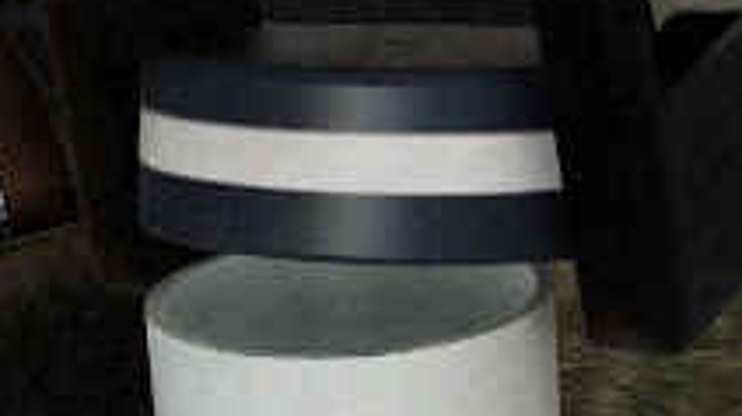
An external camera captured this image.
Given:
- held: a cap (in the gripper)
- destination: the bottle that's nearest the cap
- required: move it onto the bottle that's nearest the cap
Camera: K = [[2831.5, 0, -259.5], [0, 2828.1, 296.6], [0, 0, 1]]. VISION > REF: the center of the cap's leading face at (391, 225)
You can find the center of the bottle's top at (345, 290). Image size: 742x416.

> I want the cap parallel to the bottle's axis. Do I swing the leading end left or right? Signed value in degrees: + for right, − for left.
5

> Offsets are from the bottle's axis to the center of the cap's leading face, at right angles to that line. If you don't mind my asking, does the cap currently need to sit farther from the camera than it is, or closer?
closer

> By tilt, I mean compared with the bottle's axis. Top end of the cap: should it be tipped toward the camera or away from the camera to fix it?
toward

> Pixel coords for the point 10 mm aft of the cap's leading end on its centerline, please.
(394, 100)

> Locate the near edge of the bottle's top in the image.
(348, 358)

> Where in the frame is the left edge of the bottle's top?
(144, 303)

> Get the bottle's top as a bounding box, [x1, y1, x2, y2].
[145, 231, 549, 358]

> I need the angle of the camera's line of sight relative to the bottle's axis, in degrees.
71 deg

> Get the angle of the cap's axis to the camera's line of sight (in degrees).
81 deg

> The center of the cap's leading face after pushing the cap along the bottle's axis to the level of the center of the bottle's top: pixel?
(394, 276)
